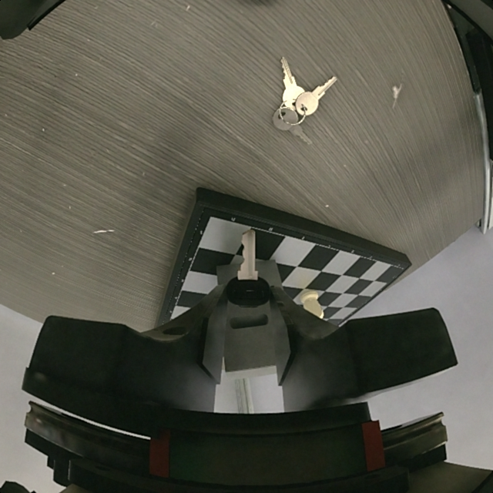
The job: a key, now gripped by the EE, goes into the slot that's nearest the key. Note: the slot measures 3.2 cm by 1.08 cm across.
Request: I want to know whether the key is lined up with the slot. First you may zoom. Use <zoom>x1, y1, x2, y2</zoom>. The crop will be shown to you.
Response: <zoom>180, 200, 340, 360</zoom>
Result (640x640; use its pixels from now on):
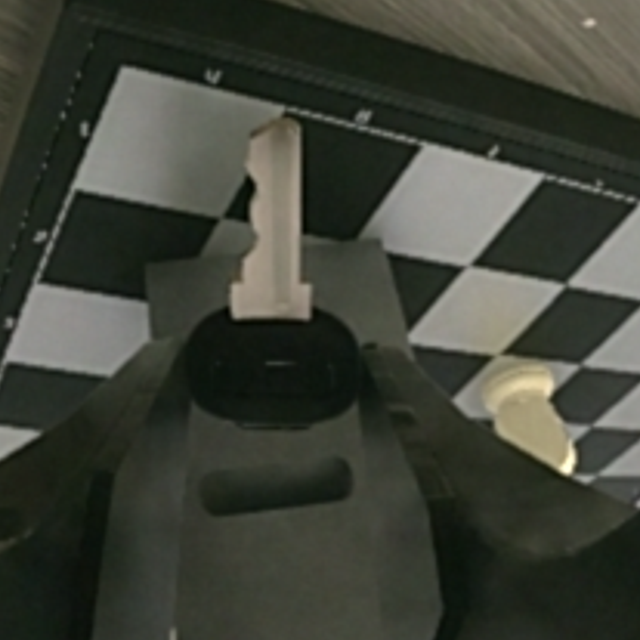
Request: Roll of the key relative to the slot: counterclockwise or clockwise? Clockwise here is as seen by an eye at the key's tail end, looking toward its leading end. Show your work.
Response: Across its leading end, its midline runs from [222, 416] to [324, 419]
Matched to the slot, that would run from [222, 424] to [323, 411]
So it's rolled about 10° clockwise
Answer: clockwise
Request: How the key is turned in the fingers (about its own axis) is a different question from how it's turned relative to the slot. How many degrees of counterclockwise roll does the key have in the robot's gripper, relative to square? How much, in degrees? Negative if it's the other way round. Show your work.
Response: Across its leading end, its midline runs from [222, 416] to [324, 419]
Square in the fingers, that would run from [222, 418] to [324, 417]
So it's rolled about 2° clockwise
Answer: -2
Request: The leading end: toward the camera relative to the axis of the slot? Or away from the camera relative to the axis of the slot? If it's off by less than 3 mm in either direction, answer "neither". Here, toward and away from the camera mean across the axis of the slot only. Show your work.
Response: Leading end at [273, 418], slot at [276, 486]
Gap along the axis ≈ 42.9 mm
Pushed straight in, it lands at [275, 521]
Its miss has a component of 35.1 px toward the camera
Scale that way ≈ 4.41 px/mm
Offset = 35.1 / 4.41 = 8.0 mm
Answer: toward
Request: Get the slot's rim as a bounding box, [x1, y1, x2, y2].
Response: [196, 453, 358, 519]
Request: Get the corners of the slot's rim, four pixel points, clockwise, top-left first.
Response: [196, 472], [348, 453], [358, 498], [201, 519]
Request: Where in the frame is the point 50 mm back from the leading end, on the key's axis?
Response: [269, 206]
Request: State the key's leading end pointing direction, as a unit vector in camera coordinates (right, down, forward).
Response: [0.02, 0.71, 0.71]
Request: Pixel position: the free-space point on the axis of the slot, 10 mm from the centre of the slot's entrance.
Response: [276, 464]
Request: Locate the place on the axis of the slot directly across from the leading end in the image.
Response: [274, 377]
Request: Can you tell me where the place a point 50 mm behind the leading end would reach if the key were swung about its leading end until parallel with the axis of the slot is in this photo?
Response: [269, 215]
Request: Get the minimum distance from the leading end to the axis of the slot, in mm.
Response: 8.0 mm
